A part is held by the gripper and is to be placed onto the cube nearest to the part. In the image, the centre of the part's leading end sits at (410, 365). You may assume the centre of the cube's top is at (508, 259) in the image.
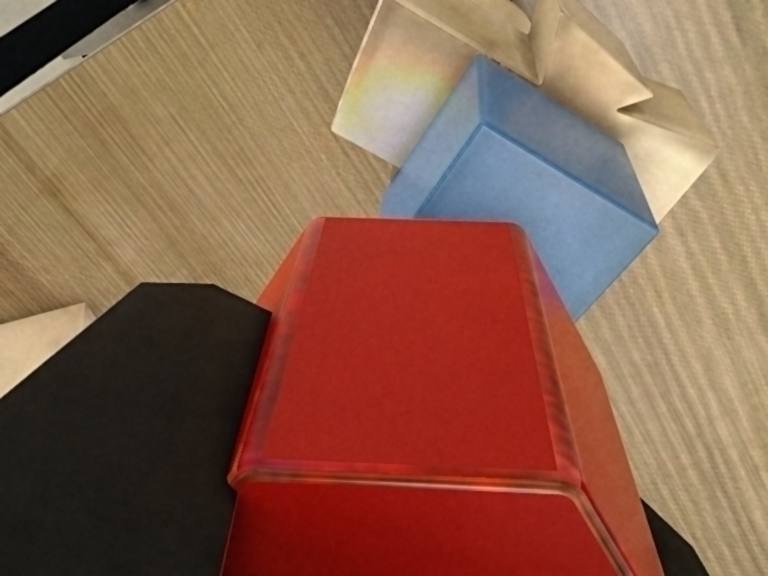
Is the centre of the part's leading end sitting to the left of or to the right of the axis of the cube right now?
left
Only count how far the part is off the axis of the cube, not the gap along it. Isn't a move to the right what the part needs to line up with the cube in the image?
Yes
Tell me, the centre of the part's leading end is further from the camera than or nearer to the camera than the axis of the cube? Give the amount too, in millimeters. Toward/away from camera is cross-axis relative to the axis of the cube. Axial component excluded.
0 mm
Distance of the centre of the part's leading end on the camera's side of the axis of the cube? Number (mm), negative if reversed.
0
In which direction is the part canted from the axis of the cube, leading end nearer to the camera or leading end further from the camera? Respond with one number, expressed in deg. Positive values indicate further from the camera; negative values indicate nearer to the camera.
4
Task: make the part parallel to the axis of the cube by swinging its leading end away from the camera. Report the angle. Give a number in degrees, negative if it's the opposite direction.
-4
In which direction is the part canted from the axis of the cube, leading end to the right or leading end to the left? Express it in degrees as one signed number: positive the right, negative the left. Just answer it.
-2
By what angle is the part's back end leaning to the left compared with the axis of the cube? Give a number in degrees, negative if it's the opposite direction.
-2
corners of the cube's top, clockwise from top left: (481, 119), (664, 231), (529, 376), (363, 286)
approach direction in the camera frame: [0.08, -0.55, 0.83]
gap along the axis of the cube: 24 mm
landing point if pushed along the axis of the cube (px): (419, 262)
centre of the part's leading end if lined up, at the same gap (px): (517, 364)
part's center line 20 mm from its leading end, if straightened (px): (399, 491)
